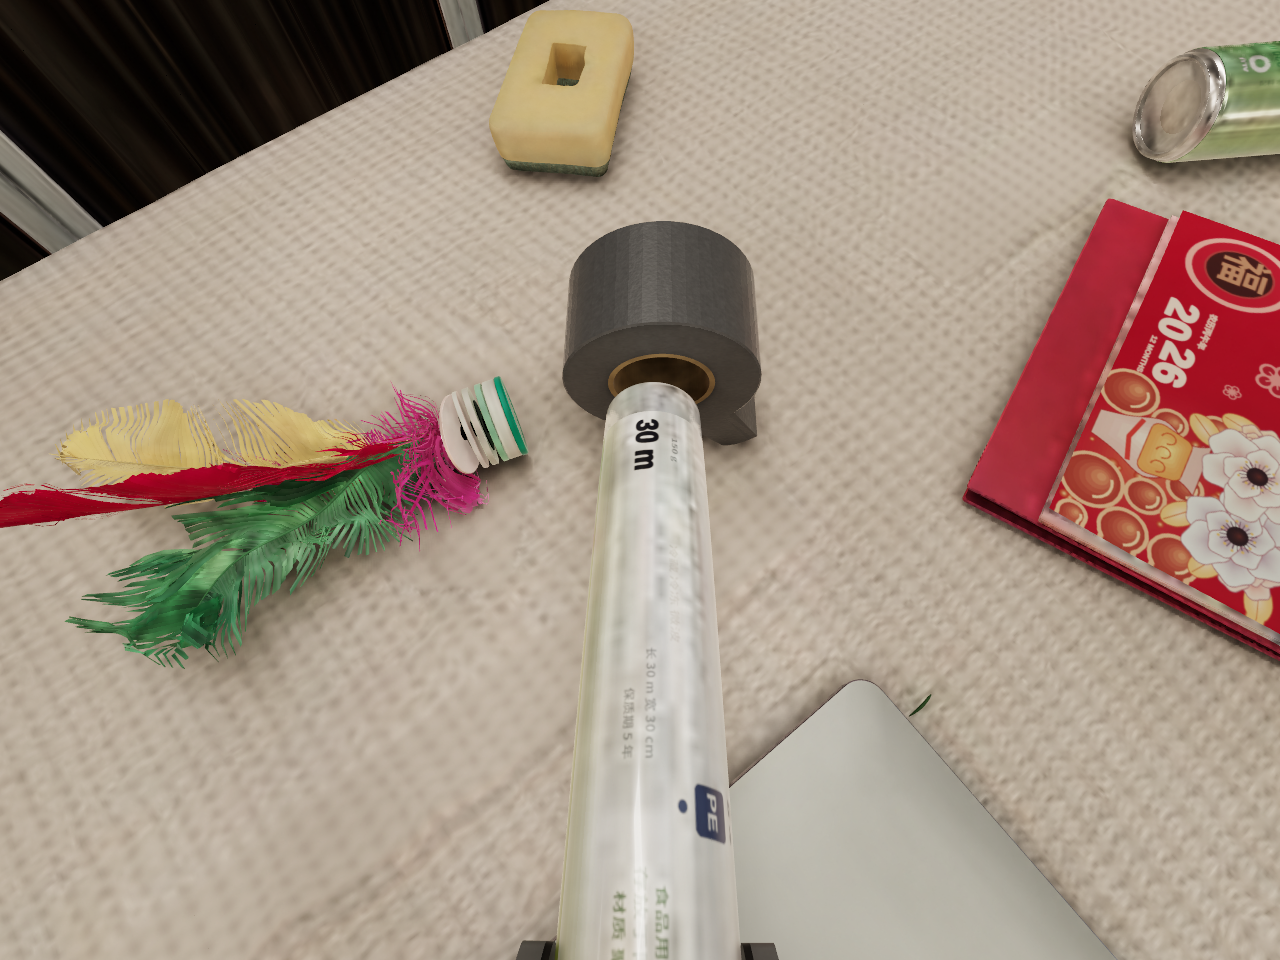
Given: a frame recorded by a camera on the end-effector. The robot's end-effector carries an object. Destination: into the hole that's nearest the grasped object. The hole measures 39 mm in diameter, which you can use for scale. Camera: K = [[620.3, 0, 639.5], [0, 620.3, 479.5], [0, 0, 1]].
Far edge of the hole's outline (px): (661, 408)
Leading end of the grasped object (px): (653, 417)
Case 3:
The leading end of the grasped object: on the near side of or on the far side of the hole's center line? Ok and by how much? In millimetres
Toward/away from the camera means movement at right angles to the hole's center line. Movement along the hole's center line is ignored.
0.1 mm to the far side
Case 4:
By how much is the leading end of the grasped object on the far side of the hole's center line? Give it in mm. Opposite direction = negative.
0.1
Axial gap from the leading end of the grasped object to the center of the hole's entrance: 14.9 mm
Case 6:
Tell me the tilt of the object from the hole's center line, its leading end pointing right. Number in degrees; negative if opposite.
0
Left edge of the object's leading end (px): (606, 417)
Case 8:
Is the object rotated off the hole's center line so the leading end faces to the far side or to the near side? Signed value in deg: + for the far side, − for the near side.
20
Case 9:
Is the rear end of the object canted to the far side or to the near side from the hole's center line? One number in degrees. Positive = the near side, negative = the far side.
20
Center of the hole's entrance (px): (661, 384)
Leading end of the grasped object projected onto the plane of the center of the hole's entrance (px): (653, 385)
